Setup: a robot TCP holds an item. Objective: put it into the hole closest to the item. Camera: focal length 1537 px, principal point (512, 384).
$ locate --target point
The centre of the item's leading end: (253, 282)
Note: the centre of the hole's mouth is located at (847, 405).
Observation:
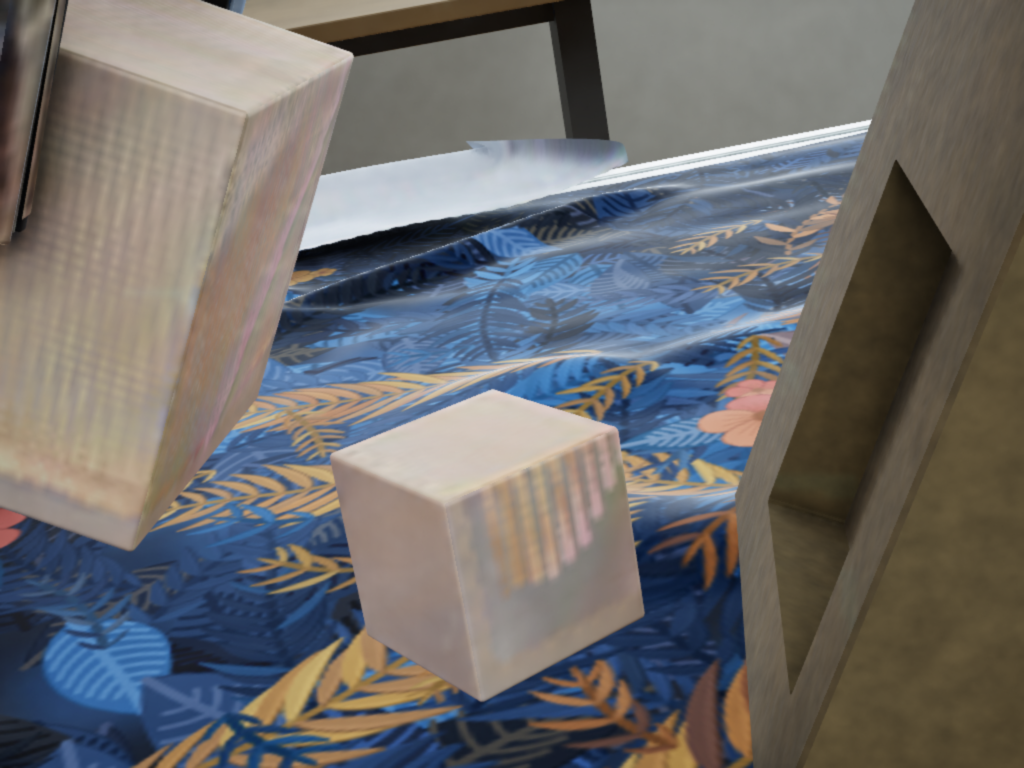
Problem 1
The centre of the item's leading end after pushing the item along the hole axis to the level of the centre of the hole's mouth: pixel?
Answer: (844, 458)
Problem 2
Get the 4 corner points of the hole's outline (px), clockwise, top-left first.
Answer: (895, 158), (962, 267), (790, 697), (767, 500)
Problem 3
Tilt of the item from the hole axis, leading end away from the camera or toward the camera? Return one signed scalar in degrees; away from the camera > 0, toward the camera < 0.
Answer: 0
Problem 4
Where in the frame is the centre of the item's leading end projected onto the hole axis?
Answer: (278, 236)
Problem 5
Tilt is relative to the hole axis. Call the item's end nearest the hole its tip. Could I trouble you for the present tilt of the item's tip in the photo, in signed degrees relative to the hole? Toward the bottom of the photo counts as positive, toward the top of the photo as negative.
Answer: +2°
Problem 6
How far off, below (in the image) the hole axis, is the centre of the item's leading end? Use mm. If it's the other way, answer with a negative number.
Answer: +7.1
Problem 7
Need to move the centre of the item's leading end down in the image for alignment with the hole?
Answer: no
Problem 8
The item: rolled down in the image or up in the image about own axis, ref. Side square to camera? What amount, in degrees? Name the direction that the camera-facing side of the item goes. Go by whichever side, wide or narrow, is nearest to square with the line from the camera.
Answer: down, 19°
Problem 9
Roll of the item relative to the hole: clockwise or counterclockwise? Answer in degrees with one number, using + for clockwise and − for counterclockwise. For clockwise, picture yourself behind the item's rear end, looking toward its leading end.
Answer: -1
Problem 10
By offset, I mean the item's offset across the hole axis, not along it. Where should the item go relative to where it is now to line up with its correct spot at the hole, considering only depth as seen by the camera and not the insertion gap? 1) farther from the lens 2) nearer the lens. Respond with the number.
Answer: 1
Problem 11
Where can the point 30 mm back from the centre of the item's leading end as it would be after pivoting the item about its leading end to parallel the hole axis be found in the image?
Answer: (44, 219)
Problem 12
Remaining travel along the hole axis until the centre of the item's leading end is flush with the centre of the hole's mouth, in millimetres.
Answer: 84.2 mm
